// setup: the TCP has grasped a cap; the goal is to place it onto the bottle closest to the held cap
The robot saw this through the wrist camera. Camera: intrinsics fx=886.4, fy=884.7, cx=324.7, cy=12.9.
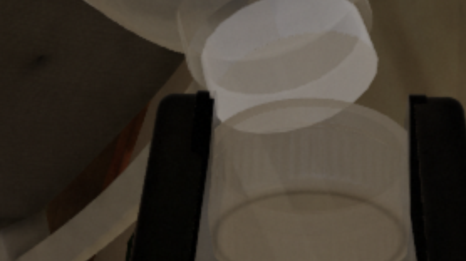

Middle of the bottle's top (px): (296, 86)
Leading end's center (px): (310, 160)
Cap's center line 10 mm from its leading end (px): (309, 230)
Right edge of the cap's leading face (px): (417, 151)
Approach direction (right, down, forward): [-0.28, -0.76, 0.59]
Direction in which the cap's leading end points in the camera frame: [0.00, -0.74, 0.67]
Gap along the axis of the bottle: 6.2 mm
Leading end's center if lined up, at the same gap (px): (309, 127)
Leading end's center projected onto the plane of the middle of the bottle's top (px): (297, 121)
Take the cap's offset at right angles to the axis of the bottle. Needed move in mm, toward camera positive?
8.5 mm
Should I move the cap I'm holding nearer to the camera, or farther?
I should move it nearer.
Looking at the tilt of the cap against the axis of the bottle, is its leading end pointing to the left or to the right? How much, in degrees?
15 degrees right
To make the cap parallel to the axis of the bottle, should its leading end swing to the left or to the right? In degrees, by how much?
15 degrees left
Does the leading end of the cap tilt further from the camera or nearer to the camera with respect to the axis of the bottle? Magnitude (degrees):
7 degrees further
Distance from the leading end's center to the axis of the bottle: 8.6 mm
